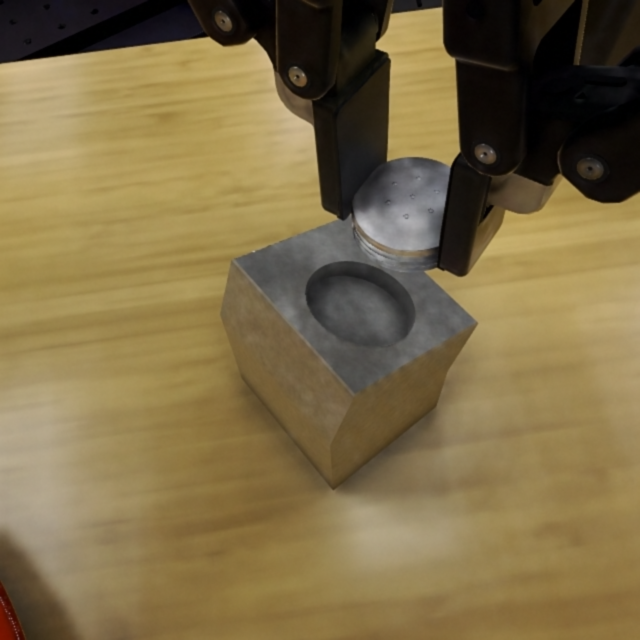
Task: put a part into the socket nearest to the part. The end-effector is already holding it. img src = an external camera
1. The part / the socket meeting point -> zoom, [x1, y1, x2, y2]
[250, 150, 500, 400]
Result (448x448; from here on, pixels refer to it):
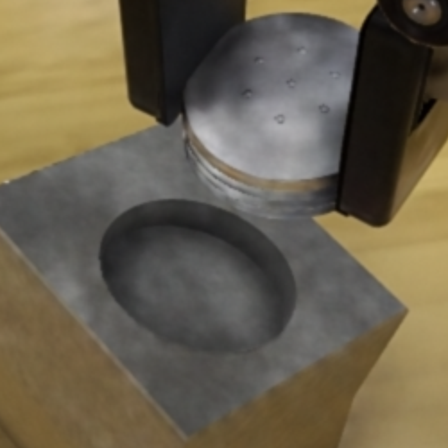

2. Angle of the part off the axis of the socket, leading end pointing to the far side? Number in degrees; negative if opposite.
+19

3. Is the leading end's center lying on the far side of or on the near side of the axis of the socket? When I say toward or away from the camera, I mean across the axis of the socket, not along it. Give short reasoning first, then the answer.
Leading end at (288, 131), socket at (199, 272)
Gap along the axis ≈ 29.0 mm
Pushed straight in, it lands at (227, 264)
Its miss has a component of 18.2 px to the far side
Scale that way ≈ 4.29 px/mm
Offset = 18.2 / 4.29 = 4.2 mm
Answer: far side

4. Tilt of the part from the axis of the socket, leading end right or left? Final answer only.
right

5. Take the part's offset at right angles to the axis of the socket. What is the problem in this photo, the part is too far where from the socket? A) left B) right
B

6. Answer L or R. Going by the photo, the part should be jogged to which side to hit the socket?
L

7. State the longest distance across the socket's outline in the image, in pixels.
205

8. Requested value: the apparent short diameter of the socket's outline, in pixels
142

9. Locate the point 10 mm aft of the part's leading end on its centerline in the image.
(290, 86)

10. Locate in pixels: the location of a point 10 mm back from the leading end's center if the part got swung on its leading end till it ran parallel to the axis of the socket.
(313, 77)
